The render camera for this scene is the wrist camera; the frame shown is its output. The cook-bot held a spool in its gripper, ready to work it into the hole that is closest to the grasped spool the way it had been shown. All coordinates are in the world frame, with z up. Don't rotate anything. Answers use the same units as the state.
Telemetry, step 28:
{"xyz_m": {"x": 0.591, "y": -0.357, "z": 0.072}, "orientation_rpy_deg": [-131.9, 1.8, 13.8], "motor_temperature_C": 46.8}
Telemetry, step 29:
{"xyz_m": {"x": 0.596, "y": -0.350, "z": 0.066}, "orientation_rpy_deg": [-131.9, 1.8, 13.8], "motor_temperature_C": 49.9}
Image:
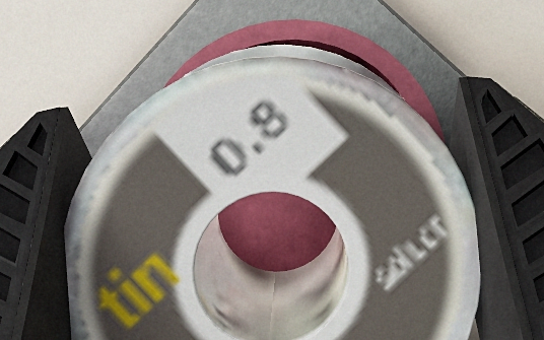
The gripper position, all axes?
{"x": 0.596, "y": -0.350, "z": 0.066}
